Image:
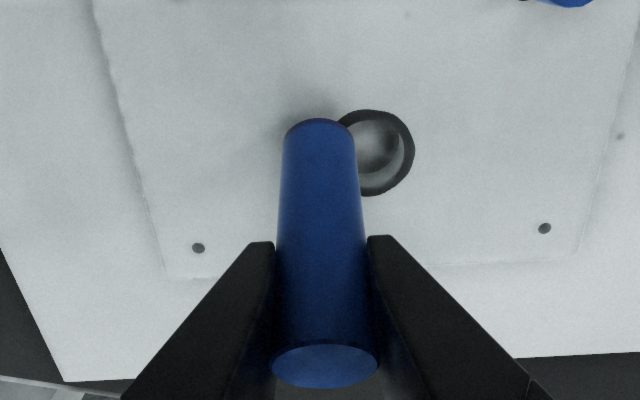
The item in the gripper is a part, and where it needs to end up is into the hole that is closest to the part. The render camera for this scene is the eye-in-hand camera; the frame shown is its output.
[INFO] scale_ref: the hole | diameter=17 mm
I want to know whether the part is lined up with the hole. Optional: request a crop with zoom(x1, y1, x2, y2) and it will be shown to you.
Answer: zoom(130, 0, 510, 380)
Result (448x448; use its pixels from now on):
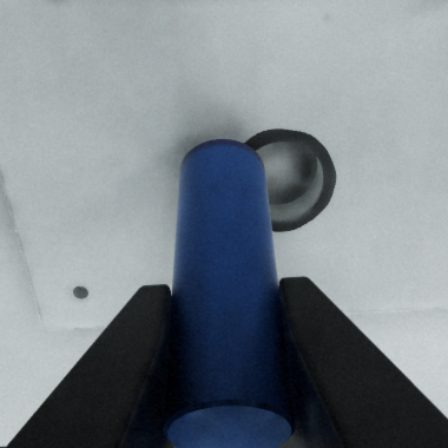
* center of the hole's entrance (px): (281, 183)
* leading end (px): (222, 172)
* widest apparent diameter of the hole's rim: 87 px
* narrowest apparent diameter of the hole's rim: 78 px
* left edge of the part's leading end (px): (180, 178)
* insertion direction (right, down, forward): [-0.02, -0.47, 0.88]
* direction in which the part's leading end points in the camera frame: [-0.02, -0.72, 0.70]
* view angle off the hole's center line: 23.5°
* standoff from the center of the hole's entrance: 5 mm
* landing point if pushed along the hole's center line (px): (221, 163)
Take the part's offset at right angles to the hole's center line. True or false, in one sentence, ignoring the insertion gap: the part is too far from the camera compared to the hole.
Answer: False, it is not too far from the camera.
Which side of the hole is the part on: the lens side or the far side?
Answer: the lens side
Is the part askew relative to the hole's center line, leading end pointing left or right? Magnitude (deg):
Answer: 2.9° right
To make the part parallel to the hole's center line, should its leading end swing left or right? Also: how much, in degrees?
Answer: 2.9° left
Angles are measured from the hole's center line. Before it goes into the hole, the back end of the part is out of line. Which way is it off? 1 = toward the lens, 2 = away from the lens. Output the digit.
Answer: 2
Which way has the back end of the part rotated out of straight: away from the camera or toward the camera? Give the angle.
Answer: Away from the camera, 17.4°
